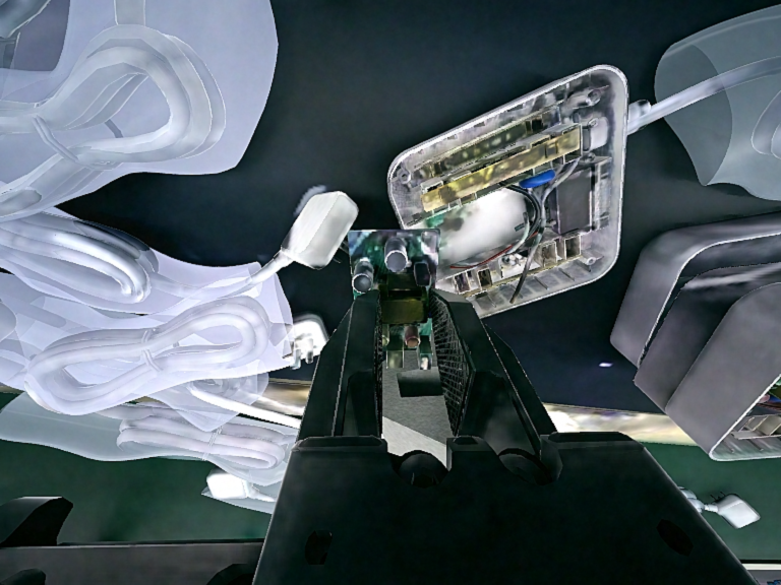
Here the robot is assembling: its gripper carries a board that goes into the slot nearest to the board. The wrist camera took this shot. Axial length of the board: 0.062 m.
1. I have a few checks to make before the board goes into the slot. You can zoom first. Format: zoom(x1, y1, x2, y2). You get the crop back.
zoom(280, 220, 540, 480)
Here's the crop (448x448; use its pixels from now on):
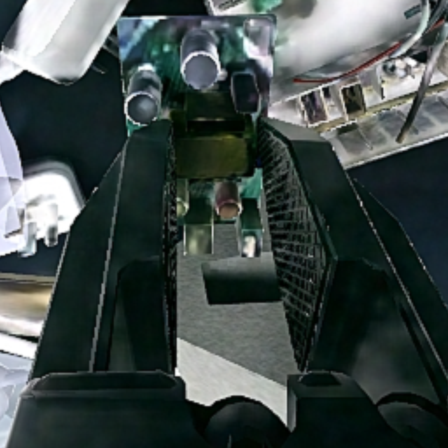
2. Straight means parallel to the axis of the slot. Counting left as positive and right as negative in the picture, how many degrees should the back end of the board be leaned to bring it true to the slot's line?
6.1°
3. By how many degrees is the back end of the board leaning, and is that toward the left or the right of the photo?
6.1°, toward the right.
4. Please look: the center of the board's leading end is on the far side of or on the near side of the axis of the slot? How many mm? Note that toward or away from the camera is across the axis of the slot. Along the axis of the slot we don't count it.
0.7 mm to the far side
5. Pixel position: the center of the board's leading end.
(198, 240)
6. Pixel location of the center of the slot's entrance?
(267, 276)
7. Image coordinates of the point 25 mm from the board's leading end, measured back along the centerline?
(198, 168)
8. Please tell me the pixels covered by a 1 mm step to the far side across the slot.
2.8
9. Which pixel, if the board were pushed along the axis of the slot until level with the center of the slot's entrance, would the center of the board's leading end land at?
(204, 278)
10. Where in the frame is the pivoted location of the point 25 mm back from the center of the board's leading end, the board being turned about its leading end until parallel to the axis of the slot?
(187, 168)
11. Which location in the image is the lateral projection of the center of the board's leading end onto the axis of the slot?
(266, 237)
